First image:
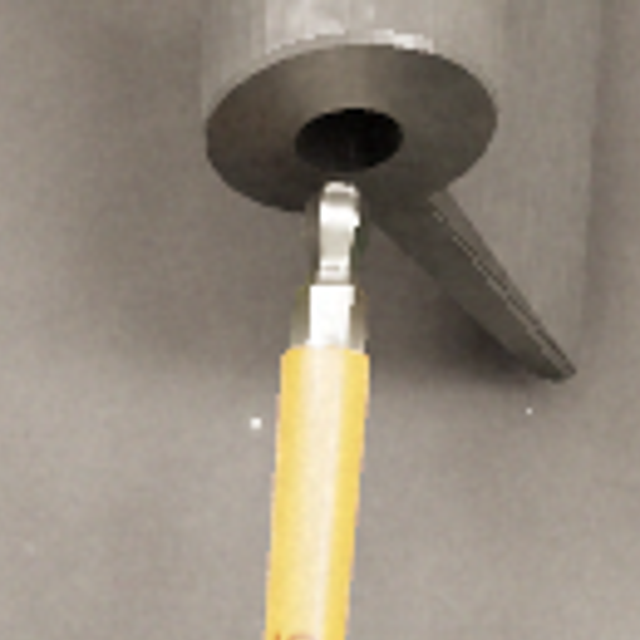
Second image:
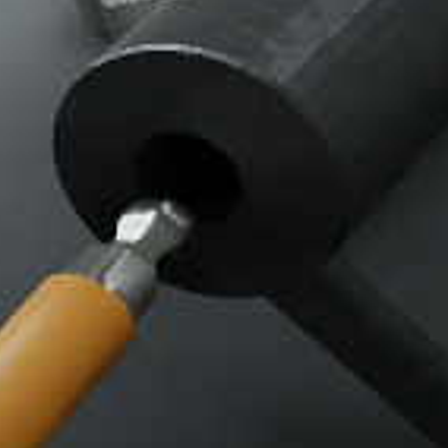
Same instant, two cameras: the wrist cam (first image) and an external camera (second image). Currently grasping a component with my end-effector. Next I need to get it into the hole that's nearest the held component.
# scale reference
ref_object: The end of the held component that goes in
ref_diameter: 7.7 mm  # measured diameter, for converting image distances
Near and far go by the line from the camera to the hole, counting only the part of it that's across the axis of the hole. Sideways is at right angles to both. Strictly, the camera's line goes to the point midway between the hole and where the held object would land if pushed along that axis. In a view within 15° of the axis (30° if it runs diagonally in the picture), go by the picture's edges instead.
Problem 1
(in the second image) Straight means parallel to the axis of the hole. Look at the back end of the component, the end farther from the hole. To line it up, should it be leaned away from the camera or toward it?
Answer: Toward it
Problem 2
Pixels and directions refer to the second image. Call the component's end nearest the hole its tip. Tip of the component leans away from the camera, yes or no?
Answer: No
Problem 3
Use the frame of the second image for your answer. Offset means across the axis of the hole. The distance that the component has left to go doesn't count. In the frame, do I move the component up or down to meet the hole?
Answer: up
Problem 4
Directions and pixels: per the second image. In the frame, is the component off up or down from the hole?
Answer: down
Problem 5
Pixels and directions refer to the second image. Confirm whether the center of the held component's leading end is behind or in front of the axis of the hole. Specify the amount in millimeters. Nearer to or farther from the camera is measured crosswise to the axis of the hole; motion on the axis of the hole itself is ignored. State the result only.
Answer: behind, 1.6 mm
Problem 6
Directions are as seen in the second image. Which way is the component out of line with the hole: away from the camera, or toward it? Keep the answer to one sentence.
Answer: It is out of line away from the camera.
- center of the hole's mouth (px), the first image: (348, 141)
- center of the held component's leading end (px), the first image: (339, 191)
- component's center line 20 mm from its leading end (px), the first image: (318, 462)
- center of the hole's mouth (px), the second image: (185, 178)
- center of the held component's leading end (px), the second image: (172, 216)
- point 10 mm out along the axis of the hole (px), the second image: (118, 243)
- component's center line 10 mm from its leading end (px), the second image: (102, 295)
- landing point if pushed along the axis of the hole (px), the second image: (188, 200)
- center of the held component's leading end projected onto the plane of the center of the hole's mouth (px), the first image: (339, 156)
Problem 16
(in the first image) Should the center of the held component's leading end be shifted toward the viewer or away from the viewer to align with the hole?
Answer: toward
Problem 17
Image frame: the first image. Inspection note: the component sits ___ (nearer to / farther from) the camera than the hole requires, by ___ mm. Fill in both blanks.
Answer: Farther from, 2.0 mm
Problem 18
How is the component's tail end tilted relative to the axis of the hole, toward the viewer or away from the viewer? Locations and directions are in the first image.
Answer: away
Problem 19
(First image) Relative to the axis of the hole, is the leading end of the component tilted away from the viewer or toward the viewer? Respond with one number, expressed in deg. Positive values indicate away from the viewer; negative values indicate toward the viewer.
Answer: -7
